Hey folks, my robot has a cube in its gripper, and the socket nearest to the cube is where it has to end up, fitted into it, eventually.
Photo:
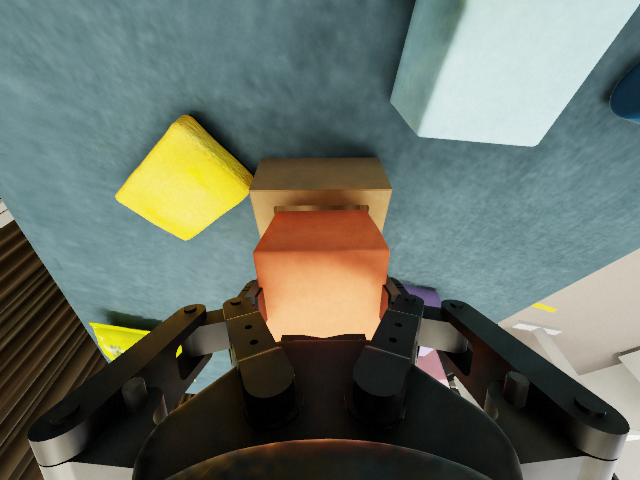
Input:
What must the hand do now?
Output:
Swing the cube's back end 19° away from the camera, pivoting on its leading end. Then guide it straight in.
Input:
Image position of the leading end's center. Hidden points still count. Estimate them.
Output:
(322, 249)
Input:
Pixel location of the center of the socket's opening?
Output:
(321, 240)
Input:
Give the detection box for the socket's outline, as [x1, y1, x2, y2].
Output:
[272, 204, 369, 267]
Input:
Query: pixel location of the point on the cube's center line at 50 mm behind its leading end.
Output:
(322, 285)
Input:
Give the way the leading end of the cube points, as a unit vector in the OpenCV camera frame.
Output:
[0.00, -0.41, 0.91]
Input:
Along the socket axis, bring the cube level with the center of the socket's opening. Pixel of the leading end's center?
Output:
(321, 239)
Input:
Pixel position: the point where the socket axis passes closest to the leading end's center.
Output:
(321, 250)
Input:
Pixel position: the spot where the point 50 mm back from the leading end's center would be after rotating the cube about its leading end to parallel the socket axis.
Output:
(323, 303)
